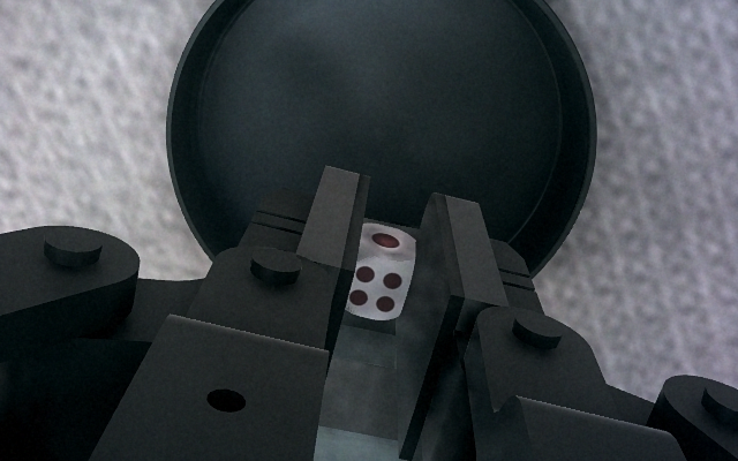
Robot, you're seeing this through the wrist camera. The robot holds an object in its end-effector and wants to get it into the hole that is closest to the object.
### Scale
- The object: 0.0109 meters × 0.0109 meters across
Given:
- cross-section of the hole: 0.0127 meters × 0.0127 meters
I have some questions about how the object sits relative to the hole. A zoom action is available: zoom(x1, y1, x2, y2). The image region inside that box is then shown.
zoom(290, 190, 490, 390)
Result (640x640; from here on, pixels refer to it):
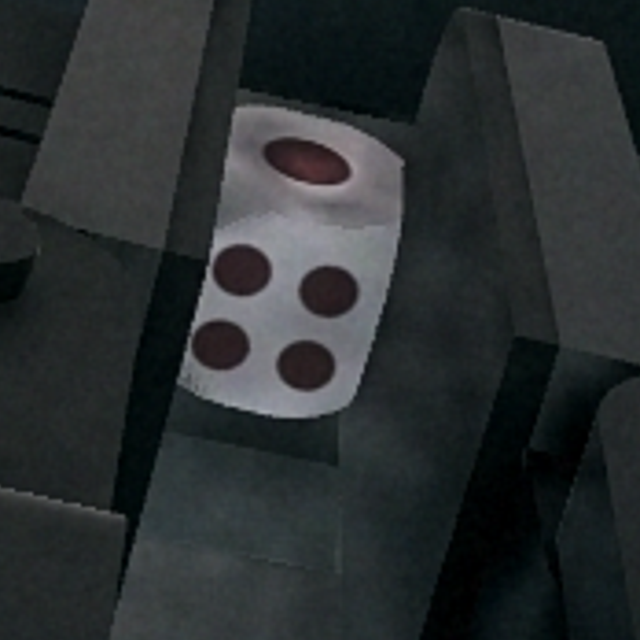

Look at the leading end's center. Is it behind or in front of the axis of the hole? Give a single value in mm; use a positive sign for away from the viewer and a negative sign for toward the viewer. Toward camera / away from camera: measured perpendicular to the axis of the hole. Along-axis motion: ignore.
3.4

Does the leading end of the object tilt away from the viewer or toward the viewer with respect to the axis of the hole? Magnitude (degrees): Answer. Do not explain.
toward, 14°

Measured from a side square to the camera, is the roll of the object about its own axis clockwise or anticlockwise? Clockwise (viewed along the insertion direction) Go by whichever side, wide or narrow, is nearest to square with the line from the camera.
anticlockwise
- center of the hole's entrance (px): (236, 450)
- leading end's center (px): (250, 354)
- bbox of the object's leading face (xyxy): [132, 271, 359, 442]
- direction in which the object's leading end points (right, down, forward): [-0.24, 0.86, 0.45]
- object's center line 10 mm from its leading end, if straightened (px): (293, 207)
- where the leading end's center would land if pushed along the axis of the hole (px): (237, 398)
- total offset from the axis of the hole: 3.4 mm
